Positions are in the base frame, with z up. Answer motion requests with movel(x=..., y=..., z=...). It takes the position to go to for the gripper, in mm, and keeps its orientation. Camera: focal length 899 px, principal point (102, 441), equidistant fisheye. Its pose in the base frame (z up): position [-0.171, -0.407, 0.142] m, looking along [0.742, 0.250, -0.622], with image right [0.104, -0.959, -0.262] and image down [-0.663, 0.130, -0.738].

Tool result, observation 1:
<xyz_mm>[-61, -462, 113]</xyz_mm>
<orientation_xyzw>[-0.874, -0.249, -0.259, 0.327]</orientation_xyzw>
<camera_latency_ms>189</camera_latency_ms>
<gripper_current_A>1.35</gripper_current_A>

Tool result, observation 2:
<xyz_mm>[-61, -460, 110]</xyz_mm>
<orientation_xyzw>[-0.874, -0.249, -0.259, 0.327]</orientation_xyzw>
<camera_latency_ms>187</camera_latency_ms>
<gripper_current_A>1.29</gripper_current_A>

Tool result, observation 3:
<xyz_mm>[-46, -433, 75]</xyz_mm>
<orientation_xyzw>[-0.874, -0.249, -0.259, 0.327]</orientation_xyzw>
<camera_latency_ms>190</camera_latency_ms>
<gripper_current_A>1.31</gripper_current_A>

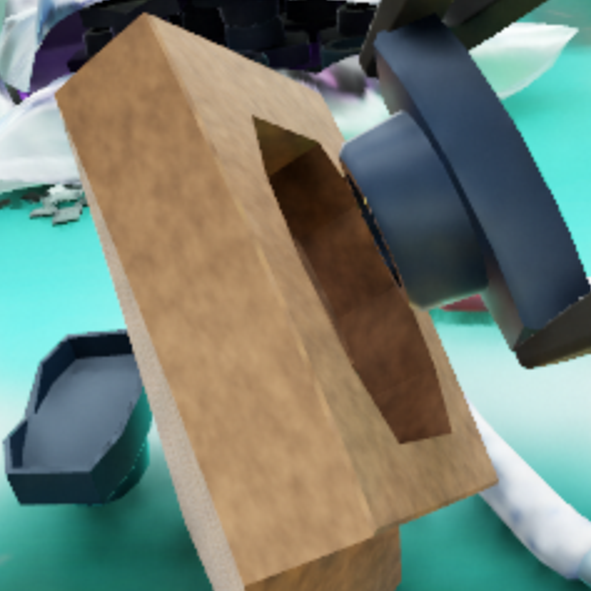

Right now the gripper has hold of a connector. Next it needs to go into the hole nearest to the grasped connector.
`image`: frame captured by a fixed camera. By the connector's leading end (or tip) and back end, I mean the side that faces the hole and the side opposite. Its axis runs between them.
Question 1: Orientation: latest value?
[-0.874, -0.249, -0.259, 0.327]
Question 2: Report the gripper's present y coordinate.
-433
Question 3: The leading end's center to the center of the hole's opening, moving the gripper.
movel(x=-45, y=-430, z=67)
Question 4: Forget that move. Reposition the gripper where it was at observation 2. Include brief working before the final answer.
Now at [-46, -433, 75]
Move by [-15, -27, 35]
x: -46 - 15 = -61
y: -433 - 27 = -460
z: 75 + 35 = 110
Answer: movel(x=-61, y=-460, z=110)
